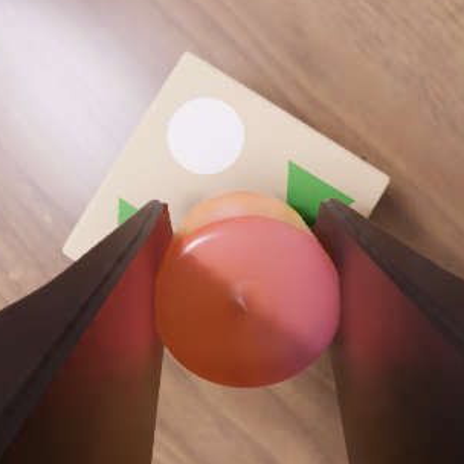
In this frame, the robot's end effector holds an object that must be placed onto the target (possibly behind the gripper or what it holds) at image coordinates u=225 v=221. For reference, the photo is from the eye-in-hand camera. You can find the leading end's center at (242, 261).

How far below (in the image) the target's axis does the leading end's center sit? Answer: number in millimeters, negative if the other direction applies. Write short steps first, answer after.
Leading end at (242, 261), target at (225, 221)
Gap along the axis ≈ 4.6 mm
Pushed straight on, it lands at (241, 255)
Its miss has a component of 34.5 px toward the bottom of the picture
Scale that way ≈ 4.95 px/mm
Offset = 34.5 / 4.95 = 7.0 mm
Final answer: 7.0

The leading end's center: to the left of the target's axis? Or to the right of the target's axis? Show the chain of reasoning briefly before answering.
Leading end at (242, 261), target at (225, 221)
Gap along the axis ≈ 4.6 mm
Pushed straight on, it lands at (241, 255)
Its miss has a component of 16.6 px right
Scale that way ≈ 5.15 px/mm
Offset = 16.6 / 5.15 = 3.2 mm
Final answer: Right
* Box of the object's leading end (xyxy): [169, 190, 314, 326]
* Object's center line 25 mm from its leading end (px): (248, 310)
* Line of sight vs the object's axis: 16 degrees
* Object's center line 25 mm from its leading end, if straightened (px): (248, 306)
